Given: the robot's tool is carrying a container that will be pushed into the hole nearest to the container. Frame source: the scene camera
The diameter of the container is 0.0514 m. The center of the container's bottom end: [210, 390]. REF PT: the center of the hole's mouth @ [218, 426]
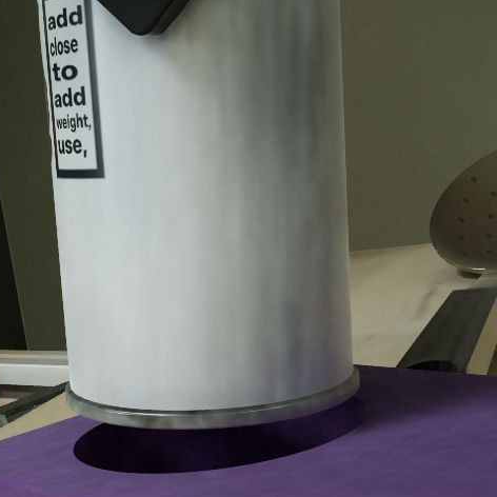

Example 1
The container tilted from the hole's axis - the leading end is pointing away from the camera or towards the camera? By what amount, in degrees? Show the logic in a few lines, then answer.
If it were straight, the container would be seen about 77° from end-on
It's seen about 76° from end-on
Its back end leans 77 - 76 = 1° towards the camera, so its leading end points away from the camera
So: Away, 1°

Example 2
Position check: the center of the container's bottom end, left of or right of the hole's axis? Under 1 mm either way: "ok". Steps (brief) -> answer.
Leading end at [210, 390], hole at [218, 426]
Gap along the axis ≈ 6.5 mm
Pushed straight in, it lands at [216, 425]
Its miss has a component of 2.3 px left
Scale that way ≈ 5.66 px/mm
Offset = 2.3 / 5.66 = 0.4 mm
So: ok

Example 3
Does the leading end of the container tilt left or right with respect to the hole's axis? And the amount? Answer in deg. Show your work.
Leading end at [210, 390]
50 mm back along its center line: [193, 102]
If it were straight, that would be at [167, 105]
The difference has a component of 25.8 px right
At about 5.96 px/mm, that's 25.8 / 5.96 = 4.3 mm
Its back end leans asin(4.3 / 50) = 5° that way, so its leading end points left
So: Left, 5°
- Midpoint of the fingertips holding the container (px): [152, 5]
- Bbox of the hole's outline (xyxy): [73, 387, 368, 473]
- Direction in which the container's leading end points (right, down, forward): [0.08, 0.98, 0.20]
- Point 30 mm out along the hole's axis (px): [193, 259]
